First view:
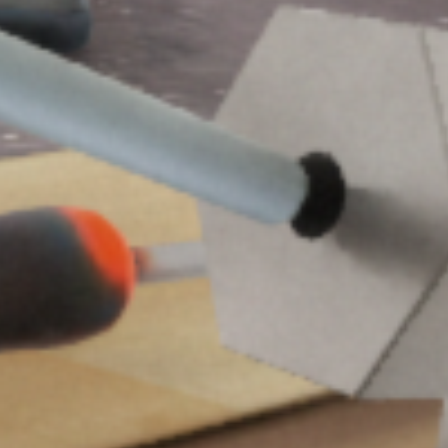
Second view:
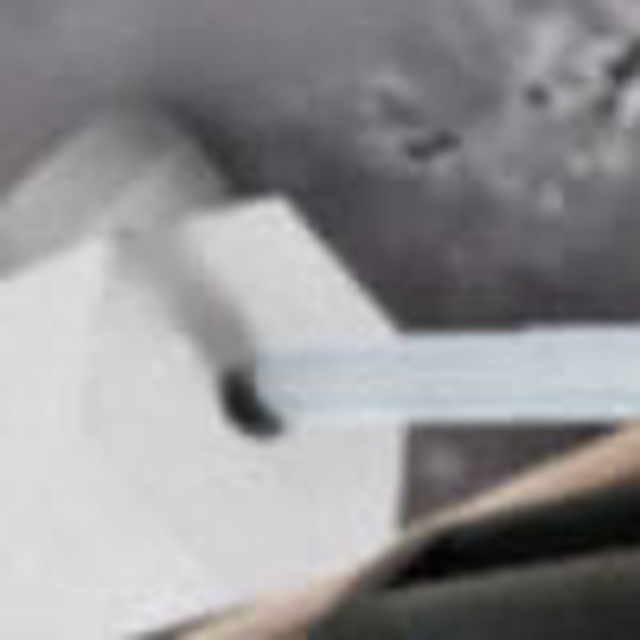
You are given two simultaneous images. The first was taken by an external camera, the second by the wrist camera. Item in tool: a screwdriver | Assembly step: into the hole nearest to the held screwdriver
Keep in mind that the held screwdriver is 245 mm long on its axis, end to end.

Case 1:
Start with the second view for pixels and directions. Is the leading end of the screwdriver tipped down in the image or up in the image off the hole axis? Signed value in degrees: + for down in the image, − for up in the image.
-9
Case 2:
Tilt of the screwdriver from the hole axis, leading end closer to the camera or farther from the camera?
Farther
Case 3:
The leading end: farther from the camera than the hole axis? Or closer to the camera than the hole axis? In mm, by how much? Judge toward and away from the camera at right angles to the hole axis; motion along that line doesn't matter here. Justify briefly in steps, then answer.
The second view: leading end at (280,383), hole at (257,394)
The first view: leading end at (288,195), hole at (314,195)
Let g be the gap along the axis, d the offset away from the second view's camera, and s the offset downward in the second view
s ≈ -0.3 mm
In the second view it looks 2.3 mm out along the axis: 0.65 g + 0.76 d = 2.3
In the first view it looks 0.3 mm across the axis (down is positive): 0.83 d - 0.56 s = 0.3
Solving: g = 3.4 mm, d = 0.2 mm
So: Farther, 0.2 mm
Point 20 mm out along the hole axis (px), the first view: (148,180)
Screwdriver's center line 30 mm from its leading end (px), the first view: (34,87)
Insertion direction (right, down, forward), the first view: [0.73, 0.07, 0.68]
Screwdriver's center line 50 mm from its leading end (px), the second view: (606,369)
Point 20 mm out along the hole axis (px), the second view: (397,343)
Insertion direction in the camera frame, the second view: [-0.75, 0.27, 0.61]
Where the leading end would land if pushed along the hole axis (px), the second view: (258,391)
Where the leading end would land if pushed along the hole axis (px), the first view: (314,198)
